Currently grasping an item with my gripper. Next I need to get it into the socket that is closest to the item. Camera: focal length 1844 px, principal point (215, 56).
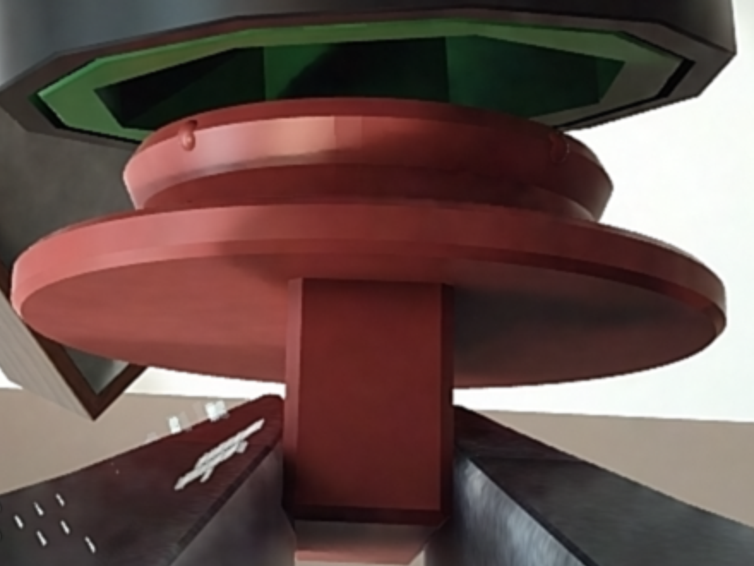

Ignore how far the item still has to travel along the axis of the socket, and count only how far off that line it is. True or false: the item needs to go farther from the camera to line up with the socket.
False
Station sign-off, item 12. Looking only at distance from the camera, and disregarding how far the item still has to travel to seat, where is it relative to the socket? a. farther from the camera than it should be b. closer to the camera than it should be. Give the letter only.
a
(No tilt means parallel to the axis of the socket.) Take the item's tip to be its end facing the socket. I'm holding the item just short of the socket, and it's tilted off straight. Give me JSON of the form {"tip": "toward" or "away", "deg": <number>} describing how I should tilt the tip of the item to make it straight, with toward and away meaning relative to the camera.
{"tip": "toward", "deg": 7.2}
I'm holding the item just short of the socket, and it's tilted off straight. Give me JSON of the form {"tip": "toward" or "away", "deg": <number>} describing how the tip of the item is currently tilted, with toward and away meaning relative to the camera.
{"tip": "away", "deg": 7.2}
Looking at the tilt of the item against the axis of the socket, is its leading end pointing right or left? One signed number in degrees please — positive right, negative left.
4.2
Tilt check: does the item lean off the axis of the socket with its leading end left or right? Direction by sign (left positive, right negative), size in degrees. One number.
-4.2
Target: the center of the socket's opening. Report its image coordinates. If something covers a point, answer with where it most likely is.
(356, 97)
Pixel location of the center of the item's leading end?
(366, 169)
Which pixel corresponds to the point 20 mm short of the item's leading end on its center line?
(361, 406)
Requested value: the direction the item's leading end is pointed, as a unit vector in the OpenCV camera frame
[0.05, -0.94, 0.33]
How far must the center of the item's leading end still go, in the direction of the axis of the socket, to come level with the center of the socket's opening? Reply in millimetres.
5.8 mm
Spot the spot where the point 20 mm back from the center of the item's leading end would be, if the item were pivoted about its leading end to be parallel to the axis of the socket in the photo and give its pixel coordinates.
(379, 408)
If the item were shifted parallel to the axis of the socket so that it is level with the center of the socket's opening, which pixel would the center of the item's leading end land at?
(362, 102)
